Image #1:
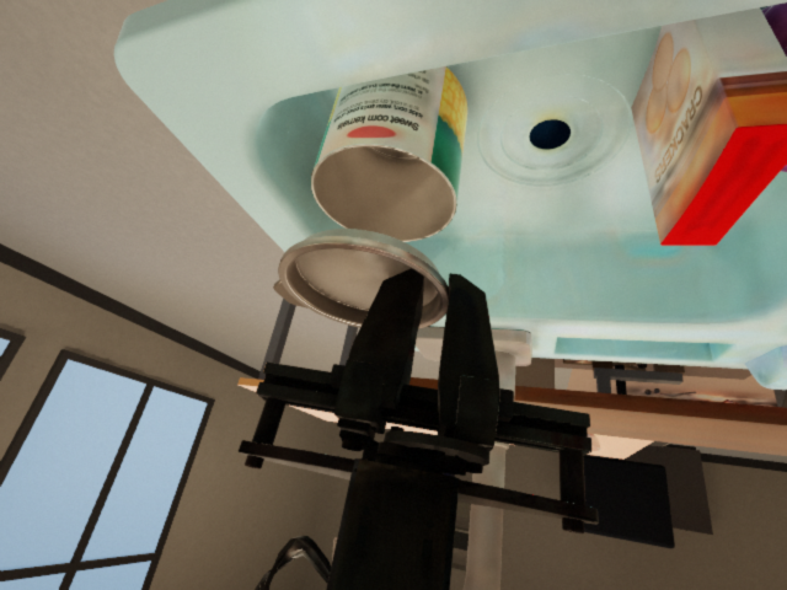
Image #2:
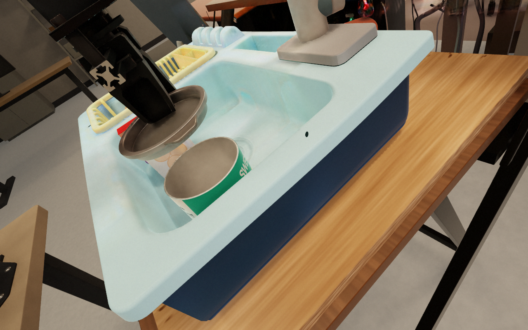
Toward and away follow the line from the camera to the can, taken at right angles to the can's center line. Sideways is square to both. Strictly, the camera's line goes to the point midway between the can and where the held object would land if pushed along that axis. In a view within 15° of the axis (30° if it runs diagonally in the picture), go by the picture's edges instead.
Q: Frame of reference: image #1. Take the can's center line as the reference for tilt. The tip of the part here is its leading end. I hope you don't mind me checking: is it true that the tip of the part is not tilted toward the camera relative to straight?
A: Yes
